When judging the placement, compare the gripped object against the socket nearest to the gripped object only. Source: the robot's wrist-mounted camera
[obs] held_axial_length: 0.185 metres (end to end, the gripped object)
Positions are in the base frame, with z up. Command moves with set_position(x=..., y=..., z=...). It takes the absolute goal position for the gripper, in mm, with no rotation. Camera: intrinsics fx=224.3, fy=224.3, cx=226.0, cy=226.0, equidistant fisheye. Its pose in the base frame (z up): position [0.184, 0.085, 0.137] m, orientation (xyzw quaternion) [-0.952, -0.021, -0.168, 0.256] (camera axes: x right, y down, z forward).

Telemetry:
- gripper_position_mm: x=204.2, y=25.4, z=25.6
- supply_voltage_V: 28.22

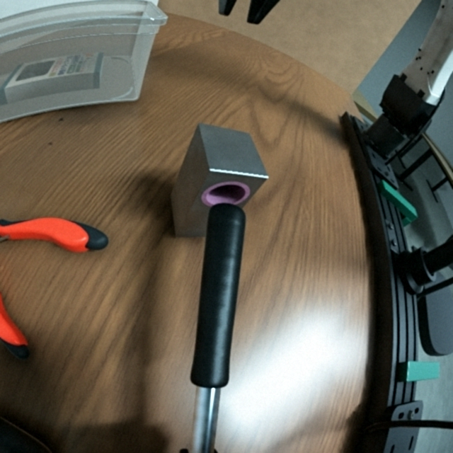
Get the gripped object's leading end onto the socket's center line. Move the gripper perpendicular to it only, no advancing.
set_position(x=204.8, y=25.5, z=26.2)
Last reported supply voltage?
28.22 V
